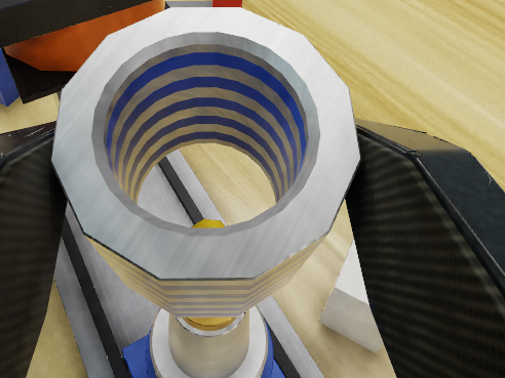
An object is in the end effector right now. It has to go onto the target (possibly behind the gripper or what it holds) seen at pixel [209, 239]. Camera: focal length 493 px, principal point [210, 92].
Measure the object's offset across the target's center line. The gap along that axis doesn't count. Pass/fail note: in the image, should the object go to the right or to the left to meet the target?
To the right
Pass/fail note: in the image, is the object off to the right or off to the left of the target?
Off to the left
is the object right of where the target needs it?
no
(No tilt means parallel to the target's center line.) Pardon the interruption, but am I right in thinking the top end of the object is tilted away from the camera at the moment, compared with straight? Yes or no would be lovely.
No
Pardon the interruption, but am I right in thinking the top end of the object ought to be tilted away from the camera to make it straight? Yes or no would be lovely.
Yes
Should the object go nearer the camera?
No
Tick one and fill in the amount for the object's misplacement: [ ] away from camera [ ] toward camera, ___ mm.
Toward camera, 2 mm
